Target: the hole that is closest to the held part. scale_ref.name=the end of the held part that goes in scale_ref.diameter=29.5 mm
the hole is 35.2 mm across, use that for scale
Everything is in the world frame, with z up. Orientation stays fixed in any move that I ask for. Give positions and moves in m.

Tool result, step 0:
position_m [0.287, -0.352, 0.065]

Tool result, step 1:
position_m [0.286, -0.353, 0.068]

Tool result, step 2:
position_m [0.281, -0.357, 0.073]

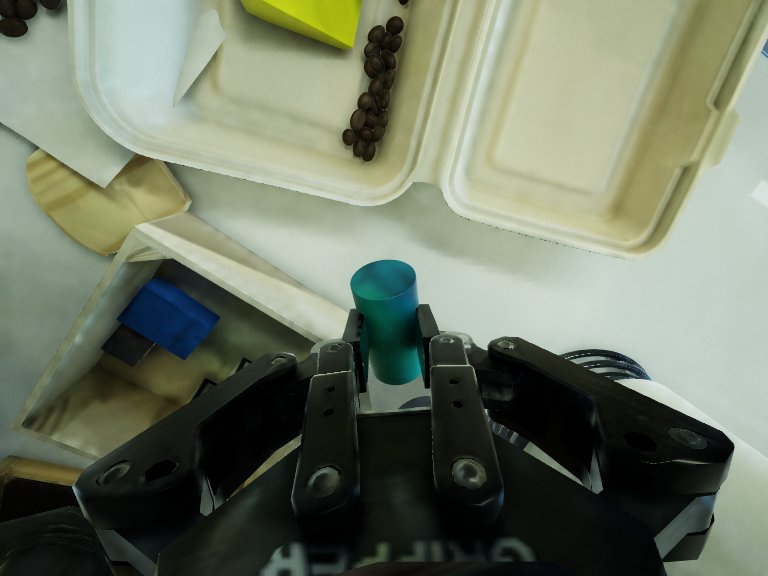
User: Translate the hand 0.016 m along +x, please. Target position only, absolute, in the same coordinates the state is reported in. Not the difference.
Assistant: [0.297, -0.357, 0.073]
